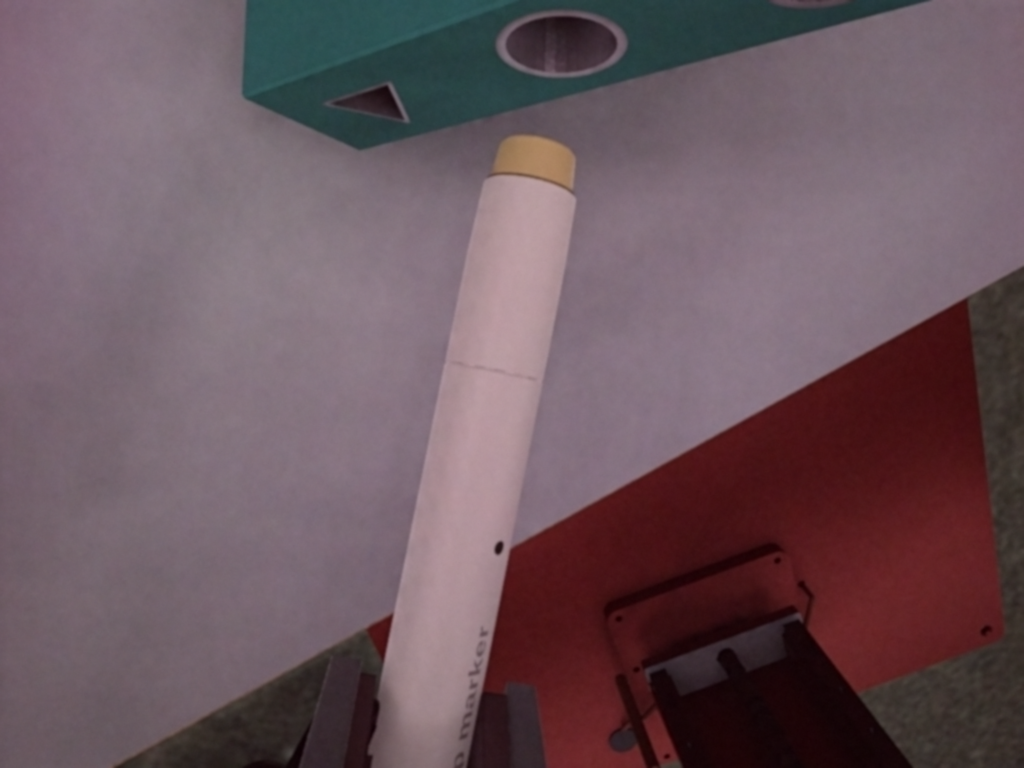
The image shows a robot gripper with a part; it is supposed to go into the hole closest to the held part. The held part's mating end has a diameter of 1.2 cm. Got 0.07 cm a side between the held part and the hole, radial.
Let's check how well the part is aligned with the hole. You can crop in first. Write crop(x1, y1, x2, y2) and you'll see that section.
crop(220, 0, 850, 630)
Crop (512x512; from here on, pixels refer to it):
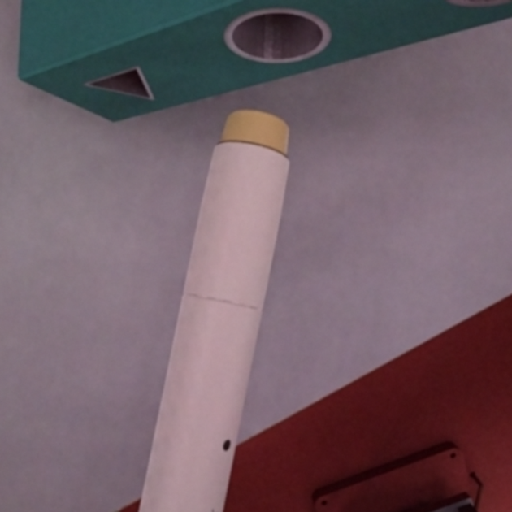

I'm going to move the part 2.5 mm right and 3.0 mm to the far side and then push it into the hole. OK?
Not yet. That move goes the wrong way. Swing the part's rear end 10° right and 2° to the near side, pivoting on its leading end. Move the part 2.5 mm right and 3.0 mm to the near side. Then guide it straight in.

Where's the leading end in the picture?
(258, 120)

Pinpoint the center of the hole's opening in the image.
(277, 37)

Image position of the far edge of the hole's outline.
(276, 59)

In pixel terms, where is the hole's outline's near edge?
(278, 12)

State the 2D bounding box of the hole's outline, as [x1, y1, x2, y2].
[231, 12, 322, 59]

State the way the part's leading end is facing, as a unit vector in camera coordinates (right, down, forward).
[0.19, -0.98, 0.02]

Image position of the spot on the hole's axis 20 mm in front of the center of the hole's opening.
(274, 170)

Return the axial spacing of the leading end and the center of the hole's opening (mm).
11.4

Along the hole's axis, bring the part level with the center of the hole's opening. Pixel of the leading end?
(260, 47)
